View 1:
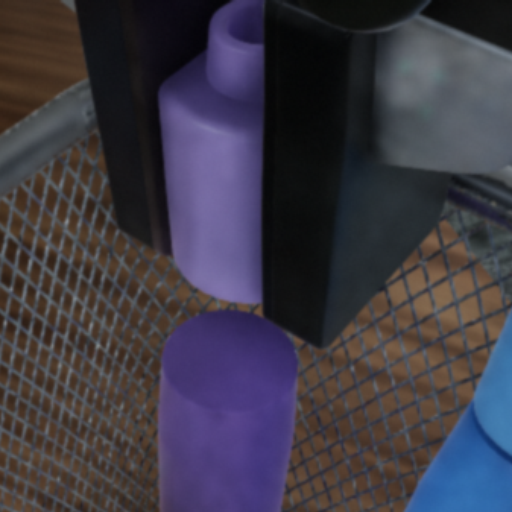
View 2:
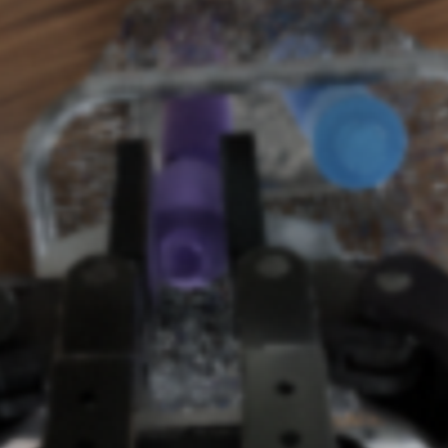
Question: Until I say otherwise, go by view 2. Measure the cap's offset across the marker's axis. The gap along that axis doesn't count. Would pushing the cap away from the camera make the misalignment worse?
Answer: No
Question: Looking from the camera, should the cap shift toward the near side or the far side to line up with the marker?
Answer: Far side
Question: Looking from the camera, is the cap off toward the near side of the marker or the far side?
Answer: Near side
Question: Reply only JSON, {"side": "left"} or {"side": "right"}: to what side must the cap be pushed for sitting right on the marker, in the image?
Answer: {"side": "right"}
